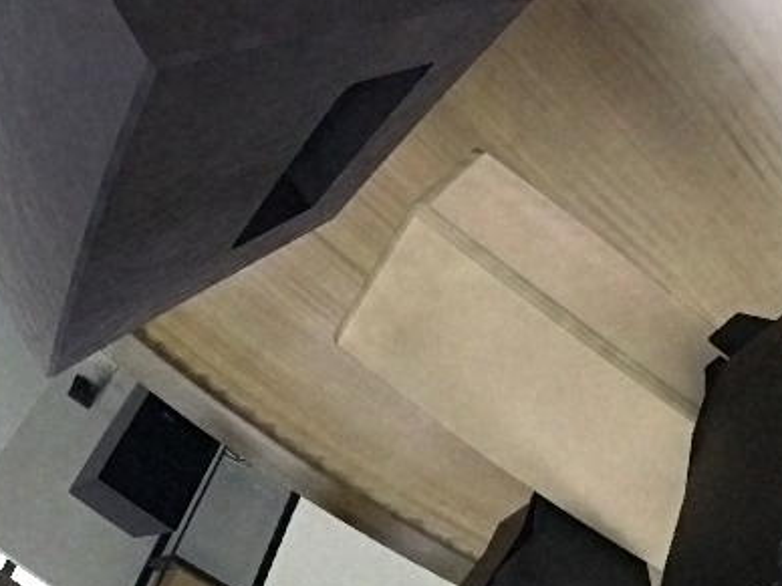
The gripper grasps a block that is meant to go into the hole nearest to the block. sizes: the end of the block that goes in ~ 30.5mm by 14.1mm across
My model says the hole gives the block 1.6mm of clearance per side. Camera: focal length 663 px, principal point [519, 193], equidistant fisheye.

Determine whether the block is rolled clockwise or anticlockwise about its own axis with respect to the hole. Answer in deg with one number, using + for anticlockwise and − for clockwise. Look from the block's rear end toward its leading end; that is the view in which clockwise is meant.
8

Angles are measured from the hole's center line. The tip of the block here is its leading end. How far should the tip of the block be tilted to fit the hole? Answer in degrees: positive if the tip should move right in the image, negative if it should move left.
+13°

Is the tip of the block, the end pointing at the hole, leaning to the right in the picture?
No

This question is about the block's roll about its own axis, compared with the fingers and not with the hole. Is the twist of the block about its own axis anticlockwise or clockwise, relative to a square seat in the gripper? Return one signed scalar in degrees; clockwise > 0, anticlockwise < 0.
-6

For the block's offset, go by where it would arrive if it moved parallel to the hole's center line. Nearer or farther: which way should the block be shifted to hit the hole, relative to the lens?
Farther

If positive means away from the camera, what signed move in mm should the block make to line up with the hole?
+2.7 mm
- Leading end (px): [391, 246]
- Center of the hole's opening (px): [325, 159]
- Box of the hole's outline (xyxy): [228, 60, 437, 251]
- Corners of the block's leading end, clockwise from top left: [404, 198], [470, 136], [383, 279], [326, 341]
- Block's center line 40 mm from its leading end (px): [651, 441]
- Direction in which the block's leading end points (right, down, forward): [-0.79, -0.61, 0.02]
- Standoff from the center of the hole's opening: 14.2 mm
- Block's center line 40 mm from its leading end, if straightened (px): [601, 490]
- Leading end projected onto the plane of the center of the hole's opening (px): [320, 156]
